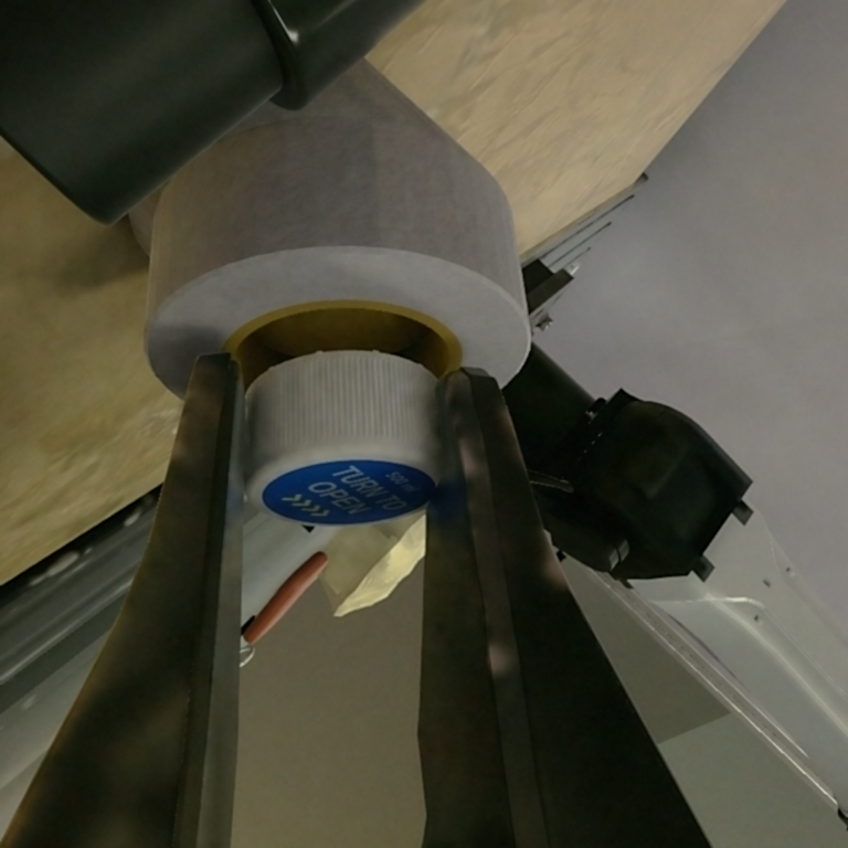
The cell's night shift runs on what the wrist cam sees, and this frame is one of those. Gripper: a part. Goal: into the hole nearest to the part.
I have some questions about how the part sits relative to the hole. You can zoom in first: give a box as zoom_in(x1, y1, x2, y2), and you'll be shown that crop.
zoom_in(150, 210, 520, 580)
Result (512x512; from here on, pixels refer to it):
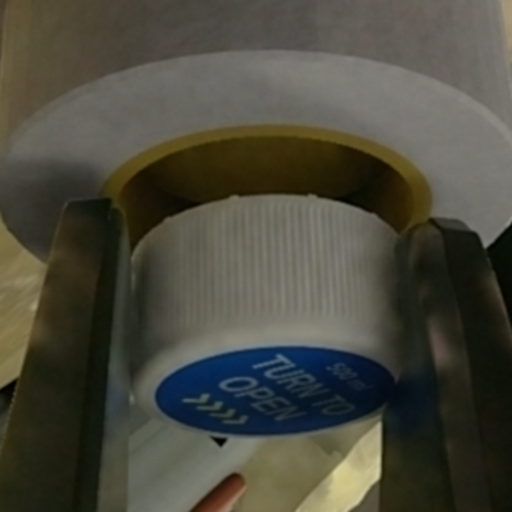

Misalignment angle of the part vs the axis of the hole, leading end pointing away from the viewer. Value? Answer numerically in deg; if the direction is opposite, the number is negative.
+4

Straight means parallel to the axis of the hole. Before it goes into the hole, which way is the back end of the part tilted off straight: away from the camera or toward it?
The back end is tilted 4° toward the camera.

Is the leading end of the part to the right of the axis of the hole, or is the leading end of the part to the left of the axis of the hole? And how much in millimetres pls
Right, 0.1 mm

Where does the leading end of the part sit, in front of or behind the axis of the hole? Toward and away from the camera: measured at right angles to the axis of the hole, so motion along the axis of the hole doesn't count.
Behind
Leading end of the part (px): (270, 266)
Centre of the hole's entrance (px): (267, 215)
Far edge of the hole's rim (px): (270, 277)
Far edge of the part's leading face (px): (272, 325)
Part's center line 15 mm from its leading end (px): (276, 392)
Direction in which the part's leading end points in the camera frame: [-0.09, -0.89, 0.45]
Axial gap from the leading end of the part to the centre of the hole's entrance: 3.0 mm
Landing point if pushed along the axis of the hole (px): (269, 242)
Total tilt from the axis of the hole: 4 degrees
